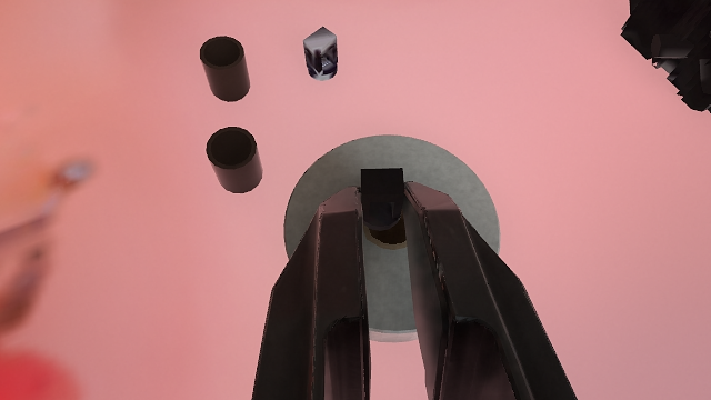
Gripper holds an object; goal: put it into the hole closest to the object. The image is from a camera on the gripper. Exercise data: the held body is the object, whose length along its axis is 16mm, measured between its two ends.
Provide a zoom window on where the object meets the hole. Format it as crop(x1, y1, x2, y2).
crop(300, 160, 460, 320)
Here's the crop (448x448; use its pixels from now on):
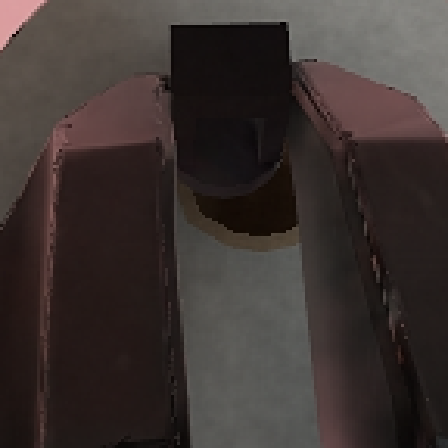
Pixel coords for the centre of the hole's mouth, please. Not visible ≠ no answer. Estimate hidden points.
(257, 173)
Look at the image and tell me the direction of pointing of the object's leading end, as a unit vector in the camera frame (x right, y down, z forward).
[0.01, 0.47, 0.88]
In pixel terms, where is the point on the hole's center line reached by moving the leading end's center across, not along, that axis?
(264, 133)
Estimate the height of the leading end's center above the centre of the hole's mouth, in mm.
9 mm
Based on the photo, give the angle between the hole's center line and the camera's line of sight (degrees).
25.0°
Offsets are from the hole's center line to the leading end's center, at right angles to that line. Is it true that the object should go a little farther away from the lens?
Yes
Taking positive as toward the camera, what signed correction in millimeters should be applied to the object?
-2 mm
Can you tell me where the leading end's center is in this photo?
(222, 144)
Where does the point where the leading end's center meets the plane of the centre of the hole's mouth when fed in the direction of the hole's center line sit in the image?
(218, 183)
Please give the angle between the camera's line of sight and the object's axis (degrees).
26.5°
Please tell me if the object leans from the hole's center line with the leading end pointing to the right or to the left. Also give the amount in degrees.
Right, 0.5°
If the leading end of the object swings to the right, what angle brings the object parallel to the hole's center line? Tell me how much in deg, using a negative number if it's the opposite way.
-0.5
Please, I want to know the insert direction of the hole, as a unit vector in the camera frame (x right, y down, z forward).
[0.00, 0.46, 0.89]
